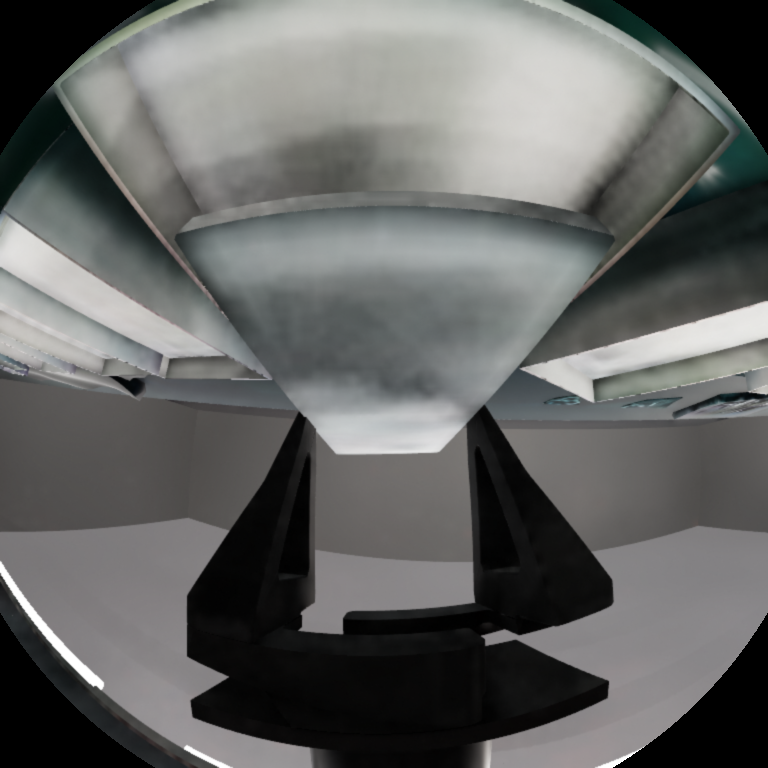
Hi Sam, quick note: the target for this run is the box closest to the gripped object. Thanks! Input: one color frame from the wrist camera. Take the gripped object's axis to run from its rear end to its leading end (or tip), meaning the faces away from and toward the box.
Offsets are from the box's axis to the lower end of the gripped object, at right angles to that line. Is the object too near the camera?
No
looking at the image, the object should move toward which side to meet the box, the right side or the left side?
the left side
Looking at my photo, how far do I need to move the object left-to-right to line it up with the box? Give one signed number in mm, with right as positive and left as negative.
-7 mm
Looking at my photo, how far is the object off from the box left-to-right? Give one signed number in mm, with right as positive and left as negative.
+7 mm
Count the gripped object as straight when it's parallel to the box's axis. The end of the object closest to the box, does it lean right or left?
It leans left.
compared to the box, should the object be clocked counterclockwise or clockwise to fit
clockwise
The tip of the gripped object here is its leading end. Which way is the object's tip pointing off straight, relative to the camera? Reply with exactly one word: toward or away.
away
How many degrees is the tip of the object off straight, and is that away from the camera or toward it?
8°, away from the camera
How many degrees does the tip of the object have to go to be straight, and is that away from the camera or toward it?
8°, toward the camera
